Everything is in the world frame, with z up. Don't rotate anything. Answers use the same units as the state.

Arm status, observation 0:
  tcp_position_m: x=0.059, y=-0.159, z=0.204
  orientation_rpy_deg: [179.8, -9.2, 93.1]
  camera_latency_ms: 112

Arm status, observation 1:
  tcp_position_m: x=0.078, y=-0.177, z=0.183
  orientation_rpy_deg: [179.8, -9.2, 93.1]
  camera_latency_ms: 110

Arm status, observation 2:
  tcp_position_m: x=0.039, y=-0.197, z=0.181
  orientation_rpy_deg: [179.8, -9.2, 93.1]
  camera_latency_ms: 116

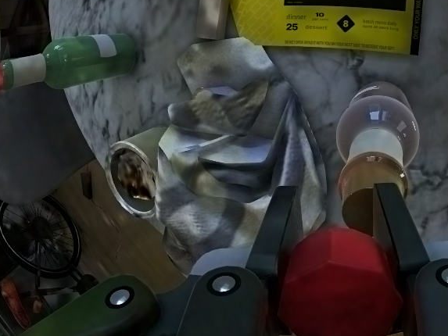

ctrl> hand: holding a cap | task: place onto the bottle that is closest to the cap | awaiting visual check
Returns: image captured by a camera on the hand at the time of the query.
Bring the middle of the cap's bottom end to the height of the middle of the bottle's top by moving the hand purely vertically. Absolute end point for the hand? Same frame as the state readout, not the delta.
x=0.039, y=-0.197, z=0.151

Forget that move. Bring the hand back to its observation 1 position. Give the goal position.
x=0.078, y=-0.177, z=0.183

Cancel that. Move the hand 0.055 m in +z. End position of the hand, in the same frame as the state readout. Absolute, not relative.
x=0.039, y=-0.197, z=0.236
